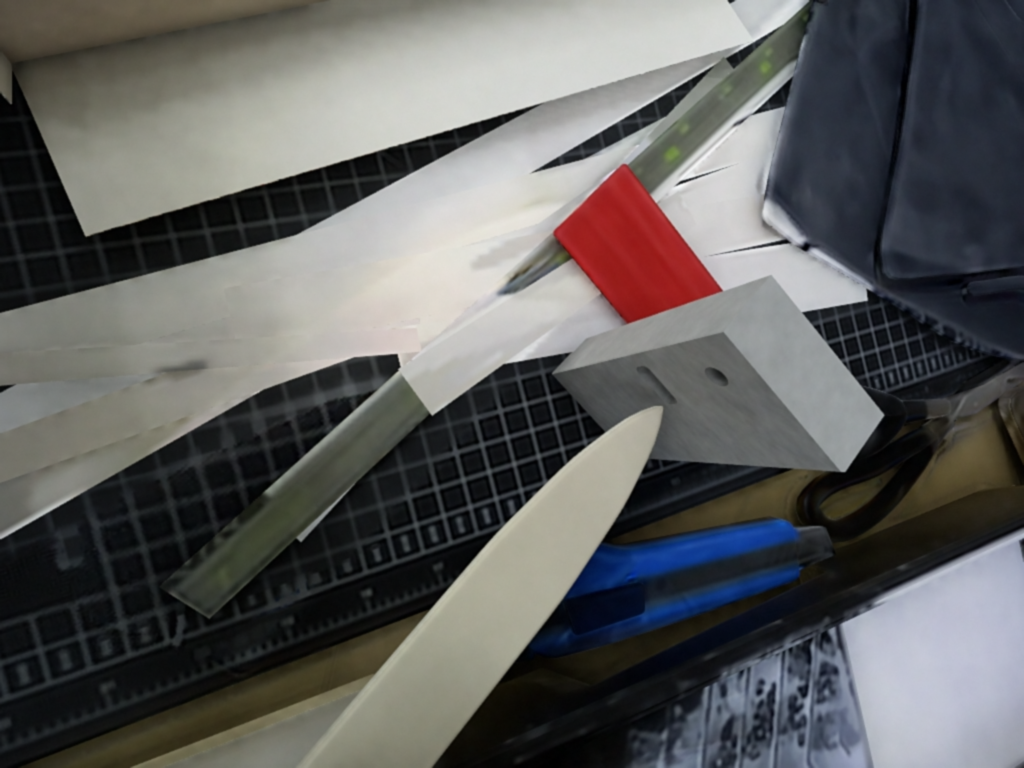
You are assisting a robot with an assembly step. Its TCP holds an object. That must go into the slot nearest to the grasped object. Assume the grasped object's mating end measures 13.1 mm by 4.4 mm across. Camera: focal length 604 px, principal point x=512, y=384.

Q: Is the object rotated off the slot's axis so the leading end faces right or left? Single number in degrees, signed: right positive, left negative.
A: -0.6
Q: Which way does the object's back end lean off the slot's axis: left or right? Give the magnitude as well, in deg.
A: Right, 0.6°
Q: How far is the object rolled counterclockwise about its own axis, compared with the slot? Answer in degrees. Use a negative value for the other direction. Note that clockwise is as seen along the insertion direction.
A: +1.9
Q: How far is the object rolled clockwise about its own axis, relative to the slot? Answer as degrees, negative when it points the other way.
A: -1.9
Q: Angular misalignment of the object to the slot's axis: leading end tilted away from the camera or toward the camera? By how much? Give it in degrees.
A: Away, 1.1°
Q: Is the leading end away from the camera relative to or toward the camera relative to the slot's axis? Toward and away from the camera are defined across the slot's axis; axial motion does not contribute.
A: Away
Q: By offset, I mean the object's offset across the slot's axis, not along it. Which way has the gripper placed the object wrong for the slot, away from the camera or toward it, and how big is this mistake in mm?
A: Away from the camera, 3 mm.
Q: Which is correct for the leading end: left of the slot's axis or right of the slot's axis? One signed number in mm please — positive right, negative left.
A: +5
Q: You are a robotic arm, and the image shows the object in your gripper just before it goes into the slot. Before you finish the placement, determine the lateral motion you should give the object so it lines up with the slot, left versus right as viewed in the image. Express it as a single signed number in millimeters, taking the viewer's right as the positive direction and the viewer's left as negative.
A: -5 mm
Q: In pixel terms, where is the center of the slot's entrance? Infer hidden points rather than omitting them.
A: x=656, y=385
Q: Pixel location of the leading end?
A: x=660, y=406
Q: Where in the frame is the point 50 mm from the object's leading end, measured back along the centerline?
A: x=552, y=537
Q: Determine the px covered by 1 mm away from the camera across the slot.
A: 1.5
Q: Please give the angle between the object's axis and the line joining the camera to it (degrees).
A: 64.7°
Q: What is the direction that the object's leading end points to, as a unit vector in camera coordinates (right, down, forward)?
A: [0.65, -0.69, 0.31]
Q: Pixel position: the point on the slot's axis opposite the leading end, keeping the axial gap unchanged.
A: x=650, y=392
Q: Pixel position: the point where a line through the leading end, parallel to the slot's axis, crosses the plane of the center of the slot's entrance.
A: x=666, y=399
